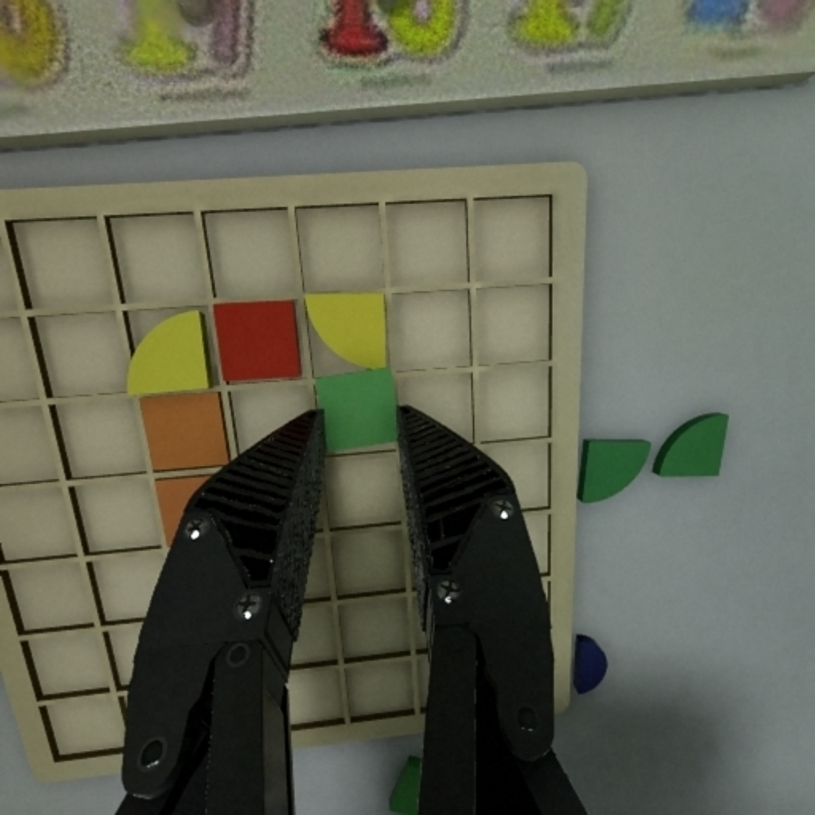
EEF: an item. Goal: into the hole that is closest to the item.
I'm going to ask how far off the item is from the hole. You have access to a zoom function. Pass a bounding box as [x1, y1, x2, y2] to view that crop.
[260, 290, 470, 500]
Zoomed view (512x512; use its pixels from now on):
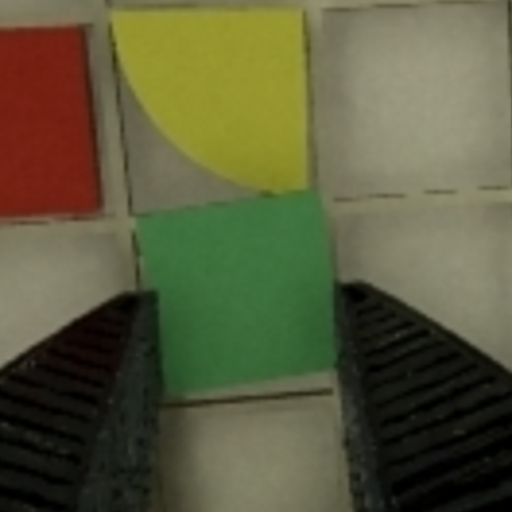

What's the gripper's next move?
Roll the item 5 deg clockwise, as seen from its rear end. Shift the item 1.6 mm to the left and 4.3 mm toward the bottom of the picture. Then push it straight in.

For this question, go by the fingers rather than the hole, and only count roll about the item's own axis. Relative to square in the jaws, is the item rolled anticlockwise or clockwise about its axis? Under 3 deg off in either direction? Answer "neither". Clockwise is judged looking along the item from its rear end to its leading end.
anticlockwise

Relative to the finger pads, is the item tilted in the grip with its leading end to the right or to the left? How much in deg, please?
Hard to tell from this view: somewhere between 16 deg left and 12 deg right. I'd look again from closer, or from another side.
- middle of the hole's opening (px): [234, 314]
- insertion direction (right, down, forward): [-0.08, -0.18, 0.98]
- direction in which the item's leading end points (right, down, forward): [-0.06, -0.16, 0.99]
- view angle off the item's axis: 10 deg
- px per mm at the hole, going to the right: 6.7
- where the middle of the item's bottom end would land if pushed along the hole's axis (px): [245, 286]
